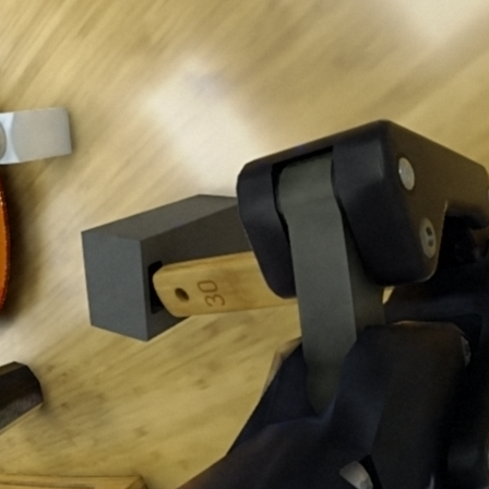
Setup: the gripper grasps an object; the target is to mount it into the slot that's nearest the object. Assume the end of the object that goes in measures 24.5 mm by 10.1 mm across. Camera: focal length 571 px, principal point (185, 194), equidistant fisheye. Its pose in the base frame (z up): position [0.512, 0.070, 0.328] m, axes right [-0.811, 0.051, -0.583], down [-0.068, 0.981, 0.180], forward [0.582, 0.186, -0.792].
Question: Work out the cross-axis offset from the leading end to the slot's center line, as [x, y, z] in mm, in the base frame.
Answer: [0.0, -1.8, 0.2]
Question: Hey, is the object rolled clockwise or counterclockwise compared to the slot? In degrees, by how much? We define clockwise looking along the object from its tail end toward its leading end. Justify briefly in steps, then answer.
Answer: Across its leading end, its midline runs from (155, 278) to (170, 306)
Matched to the slot, that would run from (158, 276) to (168, 308)
So it's rolled about 15° counterclockwise
So: 15 degrees counterclockwise
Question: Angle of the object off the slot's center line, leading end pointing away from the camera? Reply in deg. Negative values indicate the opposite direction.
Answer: 14
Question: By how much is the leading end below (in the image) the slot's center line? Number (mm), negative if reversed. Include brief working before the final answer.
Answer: Leading end at (163, 292), slot at (156, 287)
Gap along the axis ≈ 3.8 mm
Pushed straight in, it lands at (156, 291)
Its miss has a component of 3.3 px down in the image
Scale that way ≈ 2.09 px/mm
Offset = 3.3 / 2.09 = 1.6 mm
So: 1.6
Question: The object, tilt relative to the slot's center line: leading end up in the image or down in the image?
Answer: down
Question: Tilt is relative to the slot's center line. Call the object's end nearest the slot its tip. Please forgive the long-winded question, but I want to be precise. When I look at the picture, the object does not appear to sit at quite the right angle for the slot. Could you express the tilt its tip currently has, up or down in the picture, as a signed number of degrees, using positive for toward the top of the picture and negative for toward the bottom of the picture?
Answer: -13°
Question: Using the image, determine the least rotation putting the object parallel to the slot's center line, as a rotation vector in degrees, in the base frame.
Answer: [0, -6, -18]
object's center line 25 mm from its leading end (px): (200, 287)
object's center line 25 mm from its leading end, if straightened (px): (207, 301)
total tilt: 19 degrees
